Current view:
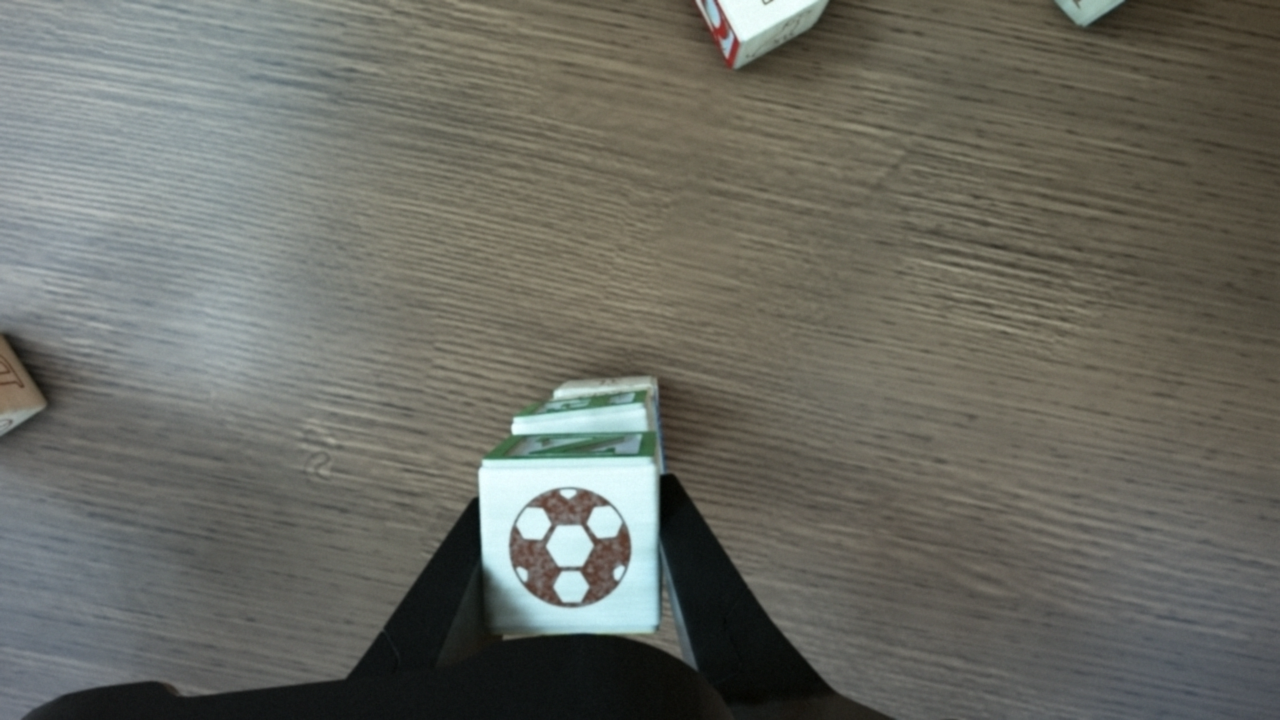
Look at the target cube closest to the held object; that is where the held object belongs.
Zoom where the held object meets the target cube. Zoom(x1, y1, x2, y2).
zoom(400, 290, 700, 590)
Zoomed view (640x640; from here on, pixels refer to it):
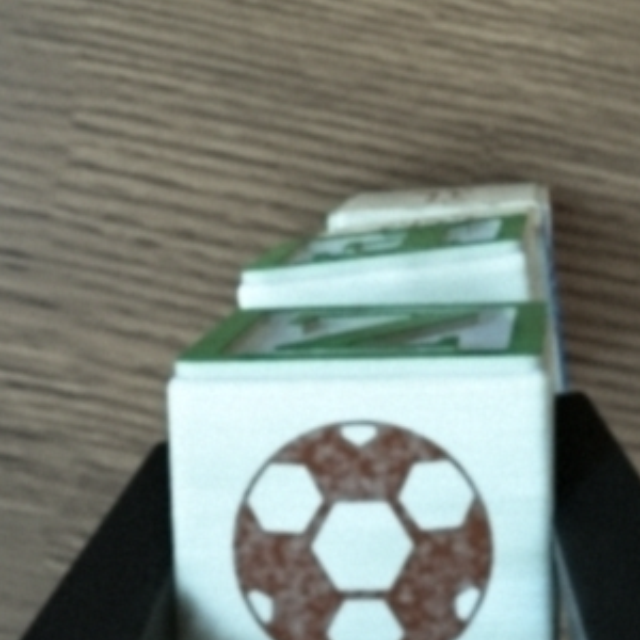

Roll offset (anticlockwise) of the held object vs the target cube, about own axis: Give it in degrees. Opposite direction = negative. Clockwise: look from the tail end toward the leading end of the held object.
-5

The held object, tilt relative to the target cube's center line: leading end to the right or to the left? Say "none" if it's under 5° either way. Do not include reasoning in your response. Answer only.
none

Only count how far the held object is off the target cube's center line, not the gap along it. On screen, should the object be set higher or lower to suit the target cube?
higher

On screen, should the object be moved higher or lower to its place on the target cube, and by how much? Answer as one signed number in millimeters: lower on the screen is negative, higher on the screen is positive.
+2.8 mm

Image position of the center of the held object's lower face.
(399, 460)

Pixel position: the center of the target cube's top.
(398, 401)

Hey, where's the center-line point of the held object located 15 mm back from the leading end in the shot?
(382, 501)

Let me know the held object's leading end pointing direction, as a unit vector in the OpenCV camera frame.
[0.04, -0.06, 1.00]

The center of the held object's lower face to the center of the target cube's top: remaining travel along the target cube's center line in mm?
Can't tell exactly when looking along the axis: roughly 2 to 22 mm. A look from the side would help.

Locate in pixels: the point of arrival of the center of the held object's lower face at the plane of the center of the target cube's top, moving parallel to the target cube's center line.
(409, 429)

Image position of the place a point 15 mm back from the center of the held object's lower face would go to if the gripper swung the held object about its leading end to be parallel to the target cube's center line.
(385, 501)
